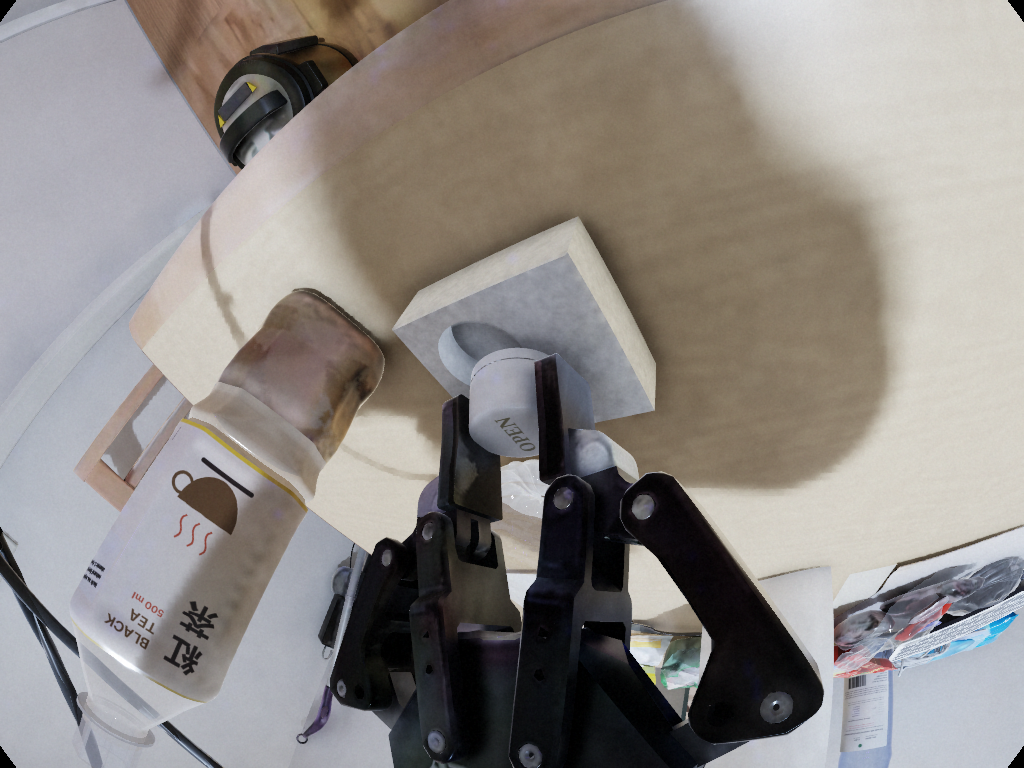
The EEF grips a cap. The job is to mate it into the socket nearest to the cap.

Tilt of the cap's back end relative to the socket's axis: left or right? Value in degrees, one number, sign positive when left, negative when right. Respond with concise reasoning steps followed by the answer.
Leading end at [518, 380]
20 mm back along its center line: [517, 431]
If it were straight, that would be at [502, 426]
The difference has a component of 15.7 px right
At about 3.32 px/mm, that's 15.7 / 3.32 = 4.7 mm
Its back end leans asin(4.7 / 20) = 14° that way, so its leading end points left
Answer: -14

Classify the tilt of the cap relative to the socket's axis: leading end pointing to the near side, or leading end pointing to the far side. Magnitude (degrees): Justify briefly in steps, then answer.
Leading end at [518, 380]
20 mm back along its center line: [517, 431]
If it were straight, that would be at [502, 426]
The difference has a component of 0.8 px to the far side
At about 1.94 px/mm, that's 0.8 / 1.94 = 0.4 mm
Its back end leans asin(0.4 / 20) = 1° that way, so its leading end points to the near side
Answer: Near side, 1°

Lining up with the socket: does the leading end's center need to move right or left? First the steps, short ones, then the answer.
Leading end at [518, 380], socket at [482, 358]
Gap along the axis ≈ 4.0 mm
Pushed straight in, it lands at [521, 371]
Its miss has a component of 41.0 px right
Scale that way ≈ 2.98 px/mm
Offset = 41.0 / 2.98 = 13.8 mm
Answer: Left
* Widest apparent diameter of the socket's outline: 94 px
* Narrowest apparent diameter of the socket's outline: 65 px
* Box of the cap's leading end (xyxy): [471, 347, 565, 407]
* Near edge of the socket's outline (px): [493, 325]
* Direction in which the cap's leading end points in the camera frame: [0.03, -0.79, 0.62]
